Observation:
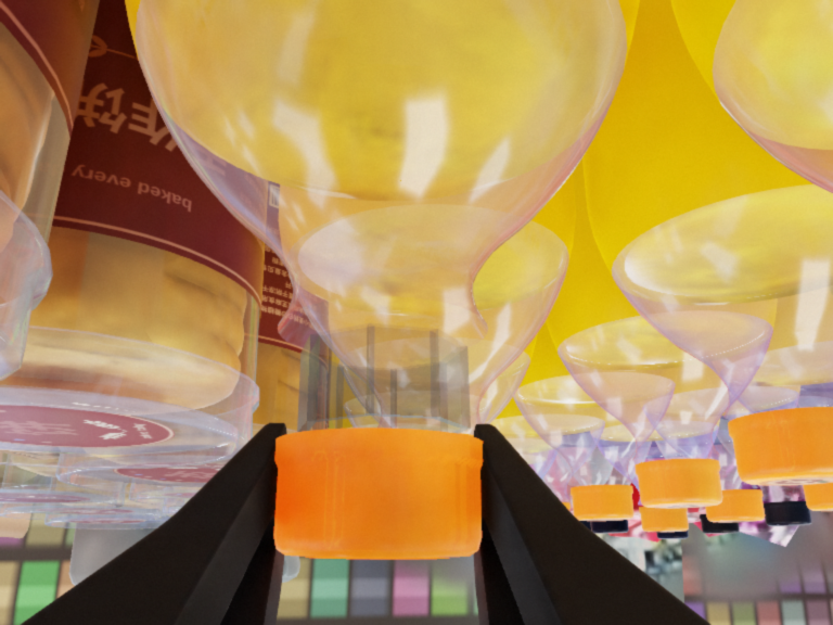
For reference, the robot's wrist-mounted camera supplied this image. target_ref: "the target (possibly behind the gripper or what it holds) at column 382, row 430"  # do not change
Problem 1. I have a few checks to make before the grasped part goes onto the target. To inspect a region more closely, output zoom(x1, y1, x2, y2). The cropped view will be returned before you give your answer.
zoom(240, 325, 540, 625)
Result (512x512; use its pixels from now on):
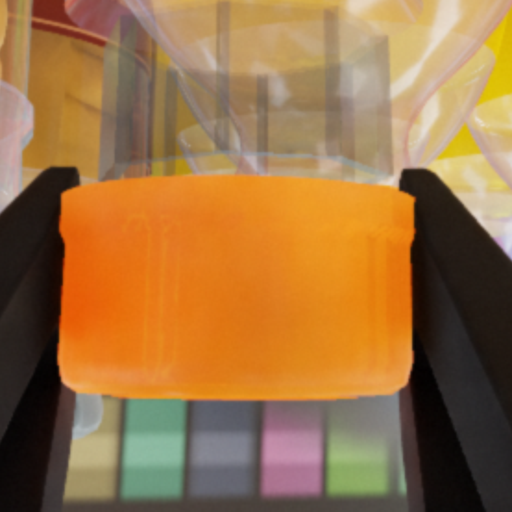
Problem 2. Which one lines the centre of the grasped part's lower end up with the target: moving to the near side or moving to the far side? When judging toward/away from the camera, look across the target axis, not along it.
Near side
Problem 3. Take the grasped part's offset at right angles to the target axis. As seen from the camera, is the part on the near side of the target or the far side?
far
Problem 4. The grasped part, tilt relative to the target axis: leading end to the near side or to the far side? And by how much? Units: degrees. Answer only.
1 degree to the near side
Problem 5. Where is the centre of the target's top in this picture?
(244, 179)
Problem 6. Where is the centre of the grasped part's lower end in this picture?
(239, 202)
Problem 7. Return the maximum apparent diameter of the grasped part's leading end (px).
355
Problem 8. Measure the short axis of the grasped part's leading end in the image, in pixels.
48
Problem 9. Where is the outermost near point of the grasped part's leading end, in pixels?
(239, 175)
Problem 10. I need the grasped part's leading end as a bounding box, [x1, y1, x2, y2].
[60, 175, 416, 222]
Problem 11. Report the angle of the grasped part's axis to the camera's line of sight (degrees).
83
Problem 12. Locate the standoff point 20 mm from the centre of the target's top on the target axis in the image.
(242, 421)
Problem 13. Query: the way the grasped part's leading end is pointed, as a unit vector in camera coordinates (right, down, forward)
[0.01, -0.95, 0.31]
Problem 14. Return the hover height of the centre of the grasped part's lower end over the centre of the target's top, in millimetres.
2
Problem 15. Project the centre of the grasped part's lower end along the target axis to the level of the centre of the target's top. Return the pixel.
(239, 184)
